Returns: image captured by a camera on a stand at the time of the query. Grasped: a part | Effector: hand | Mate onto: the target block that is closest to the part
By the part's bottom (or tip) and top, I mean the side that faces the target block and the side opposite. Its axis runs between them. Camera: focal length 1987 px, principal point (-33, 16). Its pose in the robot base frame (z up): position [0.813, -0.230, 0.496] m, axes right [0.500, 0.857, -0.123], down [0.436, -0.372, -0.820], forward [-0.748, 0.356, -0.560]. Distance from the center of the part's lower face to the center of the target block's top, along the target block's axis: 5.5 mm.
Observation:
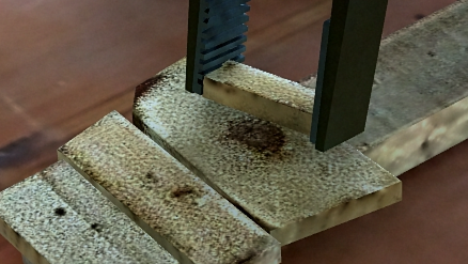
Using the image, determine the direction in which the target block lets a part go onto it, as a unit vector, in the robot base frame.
[0.00, 0.00, -1.00]
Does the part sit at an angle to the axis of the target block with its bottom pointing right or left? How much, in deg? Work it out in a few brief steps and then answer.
Bottom at (274, 110)
10 mm back along its center line: (276, 85)
If it were straight, that would be at (273, 87)
The difference has a component of 3.1 px right
At about 2.89 px/mm, that's 3.1 / 2.89 = 1.1 mm
Its top leans asin(1.1 / 10) = 6° that way, so its bottom points left
Final answer: left, 6°
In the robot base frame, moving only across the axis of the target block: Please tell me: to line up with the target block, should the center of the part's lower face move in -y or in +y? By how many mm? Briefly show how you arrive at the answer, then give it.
Move right ≈ -10.1 mm, along [0.58, 0.82, 0.00]
Move away from the camera ≈ -5.8 mm, along [-0.82, 0.58, 0.00]
y: -10.1 × 0.82 + -5.8 × 0.58 = -11.6 mm
Final answer: -y, 11.6 mm
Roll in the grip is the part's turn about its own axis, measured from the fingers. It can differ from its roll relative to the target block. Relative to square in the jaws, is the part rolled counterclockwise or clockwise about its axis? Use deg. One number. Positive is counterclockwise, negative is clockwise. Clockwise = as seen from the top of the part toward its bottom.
7
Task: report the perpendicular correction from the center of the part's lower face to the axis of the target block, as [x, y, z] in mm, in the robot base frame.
[-1.1, -11.6, 0.0]
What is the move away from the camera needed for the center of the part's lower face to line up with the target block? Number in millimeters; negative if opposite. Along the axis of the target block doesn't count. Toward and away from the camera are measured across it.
-5.8
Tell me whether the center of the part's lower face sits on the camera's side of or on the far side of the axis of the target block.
far side
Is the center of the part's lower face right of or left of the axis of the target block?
right
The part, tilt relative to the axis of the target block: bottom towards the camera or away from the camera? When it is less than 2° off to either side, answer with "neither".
towards
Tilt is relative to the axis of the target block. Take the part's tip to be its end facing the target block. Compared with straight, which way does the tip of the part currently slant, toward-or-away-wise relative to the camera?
Toward the camera
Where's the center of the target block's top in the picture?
(246, 133)
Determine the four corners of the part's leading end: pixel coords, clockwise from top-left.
(202, 97), (226, 80), (347, 123), (324, 142)
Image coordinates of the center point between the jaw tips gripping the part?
(273, 107)
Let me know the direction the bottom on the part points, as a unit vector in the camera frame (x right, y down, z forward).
[0.00, 0.89, 0.46]
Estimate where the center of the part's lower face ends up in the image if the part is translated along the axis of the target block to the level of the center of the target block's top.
(274, 122)
